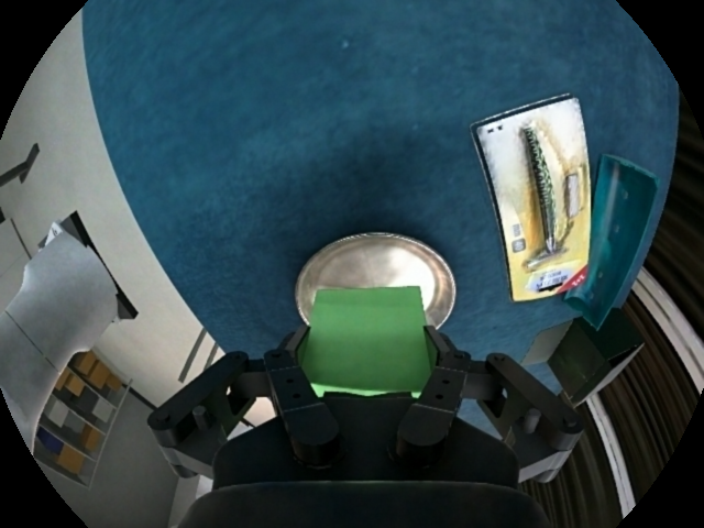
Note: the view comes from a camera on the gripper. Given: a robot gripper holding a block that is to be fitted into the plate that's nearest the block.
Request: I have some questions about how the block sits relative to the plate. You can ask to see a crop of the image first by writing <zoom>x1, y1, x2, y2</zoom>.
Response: <zoom>220, 160, 500, 440</zoom>
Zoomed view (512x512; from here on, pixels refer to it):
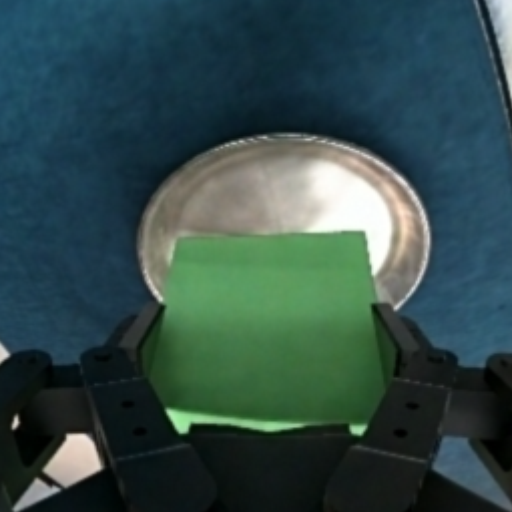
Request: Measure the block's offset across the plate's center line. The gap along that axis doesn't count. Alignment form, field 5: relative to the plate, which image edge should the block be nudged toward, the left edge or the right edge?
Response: Right edge
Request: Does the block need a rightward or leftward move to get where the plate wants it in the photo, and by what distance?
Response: Rightward, 6.3 mm
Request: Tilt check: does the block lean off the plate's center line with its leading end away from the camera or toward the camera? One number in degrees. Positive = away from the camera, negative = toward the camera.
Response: 3
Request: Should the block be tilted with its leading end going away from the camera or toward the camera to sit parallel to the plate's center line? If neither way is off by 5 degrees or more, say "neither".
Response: neither
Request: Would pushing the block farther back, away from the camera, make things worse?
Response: No
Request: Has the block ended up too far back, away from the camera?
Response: No
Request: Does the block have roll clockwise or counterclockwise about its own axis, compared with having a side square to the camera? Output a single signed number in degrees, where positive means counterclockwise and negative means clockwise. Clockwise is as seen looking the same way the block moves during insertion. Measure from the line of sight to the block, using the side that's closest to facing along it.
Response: -1
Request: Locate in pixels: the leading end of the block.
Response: [271, 290]
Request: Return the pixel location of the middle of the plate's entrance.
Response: [284, 265]
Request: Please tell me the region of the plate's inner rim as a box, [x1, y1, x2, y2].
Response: [143, 143, 422, 346]
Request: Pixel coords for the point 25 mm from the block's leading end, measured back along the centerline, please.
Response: [273, 338]
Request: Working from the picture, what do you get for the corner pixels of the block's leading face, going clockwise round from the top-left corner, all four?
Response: [174, 235], [365, 228], [349, 333], [193, 338]
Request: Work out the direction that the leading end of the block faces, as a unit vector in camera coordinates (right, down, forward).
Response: [0.02, -0.54, 0.84]
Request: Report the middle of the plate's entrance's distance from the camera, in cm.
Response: 22.0 cm
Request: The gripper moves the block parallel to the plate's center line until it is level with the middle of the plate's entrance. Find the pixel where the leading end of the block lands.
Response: [270, 246]
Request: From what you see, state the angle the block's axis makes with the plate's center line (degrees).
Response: 3
